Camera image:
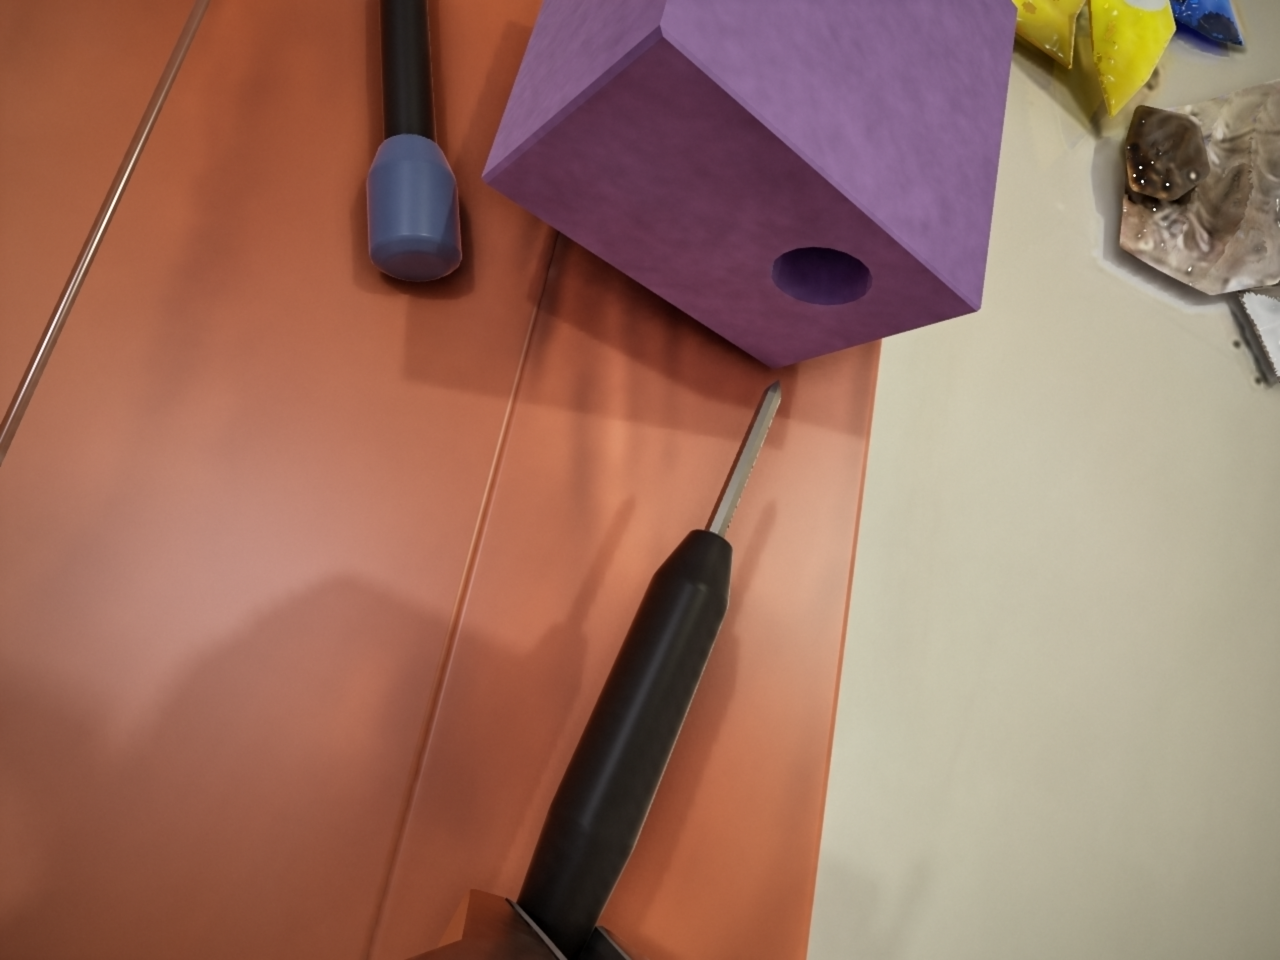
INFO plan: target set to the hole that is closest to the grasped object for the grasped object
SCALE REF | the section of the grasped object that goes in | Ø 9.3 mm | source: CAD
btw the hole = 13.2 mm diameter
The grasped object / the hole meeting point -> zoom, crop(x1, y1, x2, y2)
crop(530, 40, 1160, 670)
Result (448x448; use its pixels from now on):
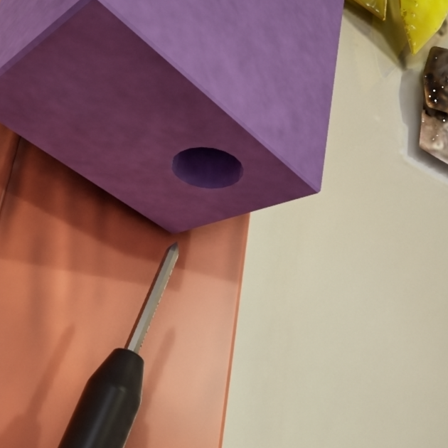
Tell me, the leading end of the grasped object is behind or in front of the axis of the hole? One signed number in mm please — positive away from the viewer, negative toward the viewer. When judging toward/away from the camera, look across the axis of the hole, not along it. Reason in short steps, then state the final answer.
Leading end at (177, 241), hole at (206, 169)
Gap along the axis ≈ 16.0 mm
Pushed straight in, it lands at (192, 162)
Its miss has a component of 4.2 px toward the viewer
Scale that way ≈ 3.13 px/mm
Offset = 4.2 / 3.13 = 1.3 mm
Final answer: -1.3
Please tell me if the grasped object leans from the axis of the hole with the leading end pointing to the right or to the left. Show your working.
Leading end at (177, 241)
30 mm back along its center line: (111, 397)
If it were straight, that would be at (143, 409)
The difference has a component of 32.9 px to the left
At about 6.37 px/mm, that's 32.9 / 6.37 = 5.2 mm
Its tail end leans asin(5.2 / 30) = 10° that way, so its leading end points to the right
Final answer: Right
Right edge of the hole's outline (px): (243, 174)
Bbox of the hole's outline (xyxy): [171, 147, 243, 188]
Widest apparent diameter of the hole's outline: 72 px
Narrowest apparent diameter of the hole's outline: 40 px
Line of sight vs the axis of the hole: 57°
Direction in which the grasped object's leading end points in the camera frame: [0.40, -0.86, 0.32]
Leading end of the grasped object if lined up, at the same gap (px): (191, 247)
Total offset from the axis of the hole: 3.0 mm
